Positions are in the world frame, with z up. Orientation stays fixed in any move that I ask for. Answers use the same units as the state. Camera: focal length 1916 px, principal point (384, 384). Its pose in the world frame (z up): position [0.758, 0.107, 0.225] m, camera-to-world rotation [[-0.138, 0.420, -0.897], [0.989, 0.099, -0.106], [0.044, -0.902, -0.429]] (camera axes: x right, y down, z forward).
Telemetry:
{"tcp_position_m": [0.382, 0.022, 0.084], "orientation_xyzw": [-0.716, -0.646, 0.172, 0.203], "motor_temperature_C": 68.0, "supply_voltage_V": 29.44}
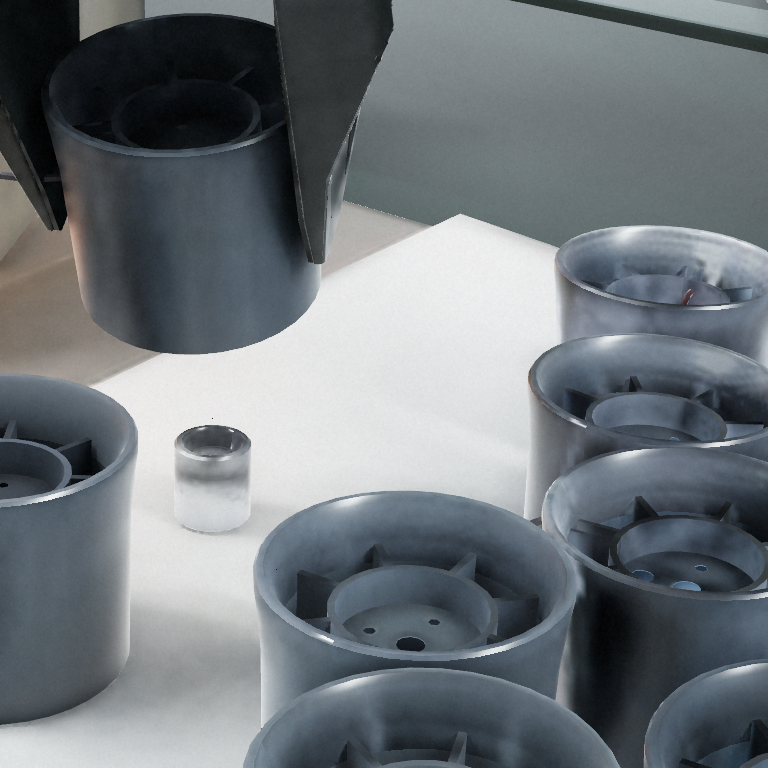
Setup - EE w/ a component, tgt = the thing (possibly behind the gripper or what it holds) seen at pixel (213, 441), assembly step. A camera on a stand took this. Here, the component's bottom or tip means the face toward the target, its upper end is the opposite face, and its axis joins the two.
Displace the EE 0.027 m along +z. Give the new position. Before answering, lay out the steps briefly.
Now at [0.382, 0.022, 0.084]
Move by [0.000, 0.000, 0.027]
x: 0.382 + 0.000 = 0.382
y: 0.022 + 0.000 = 0.022
z: 0.084 + 0.027 = 0.111
Answer: [0.382, 0.022, 0.111]
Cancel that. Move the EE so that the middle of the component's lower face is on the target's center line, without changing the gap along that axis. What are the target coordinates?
[0.374, 0.023, 0.084]
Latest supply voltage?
29.44 V
